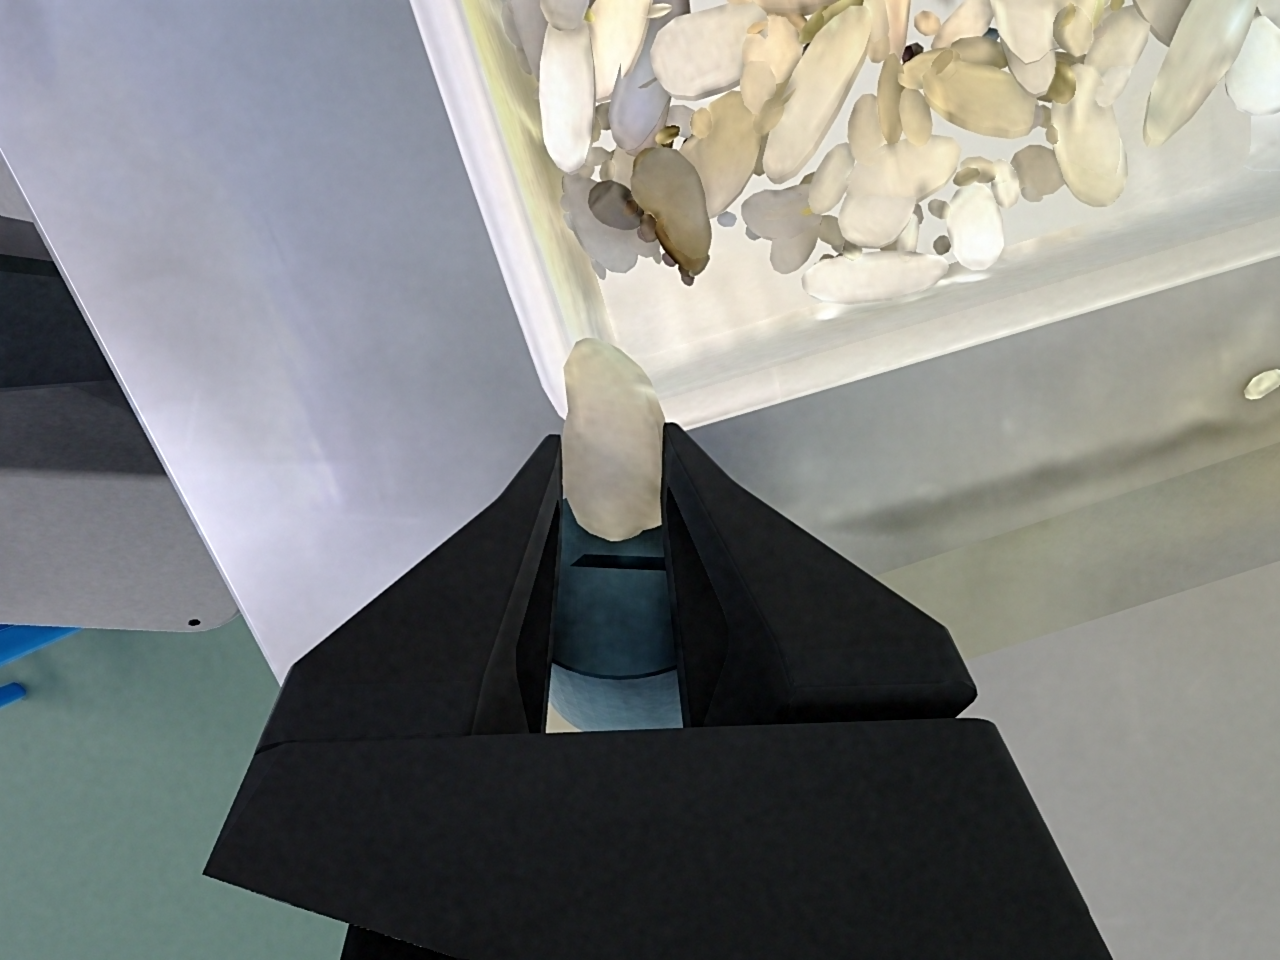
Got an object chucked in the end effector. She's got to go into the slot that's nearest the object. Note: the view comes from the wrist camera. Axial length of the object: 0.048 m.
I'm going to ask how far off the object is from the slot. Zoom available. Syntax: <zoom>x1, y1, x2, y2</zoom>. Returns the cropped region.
<zoom>520, 320, 840, 640</zoom>
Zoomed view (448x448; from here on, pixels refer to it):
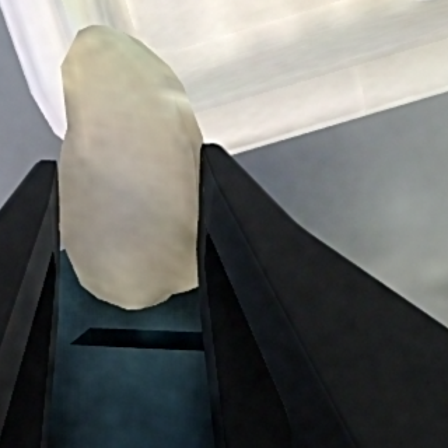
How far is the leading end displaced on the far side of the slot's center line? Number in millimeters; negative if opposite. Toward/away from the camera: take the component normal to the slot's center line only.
5
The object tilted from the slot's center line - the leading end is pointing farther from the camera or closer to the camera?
closer
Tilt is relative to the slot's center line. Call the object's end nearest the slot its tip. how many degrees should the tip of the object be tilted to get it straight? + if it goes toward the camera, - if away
-22°
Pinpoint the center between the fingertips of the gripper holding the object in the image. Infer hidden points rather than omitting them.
(128, 182)
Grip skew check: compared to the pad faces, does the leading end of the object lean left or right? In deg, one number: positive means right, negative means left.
7
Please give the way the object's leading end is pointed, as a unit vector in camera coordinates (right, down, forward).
[0.09, 0.93, 0.36]
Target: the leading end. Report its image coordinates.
(143, 308)
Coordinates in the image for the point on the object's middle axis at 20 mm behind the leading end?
(130, 199)
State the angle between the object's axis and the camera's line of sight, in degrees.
63
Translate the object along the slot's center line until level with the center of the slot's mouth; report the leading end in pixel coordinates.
(144, 316)
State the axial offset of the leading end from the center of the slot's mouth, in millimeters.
2
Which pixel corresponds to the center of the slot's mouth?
(149, 339)
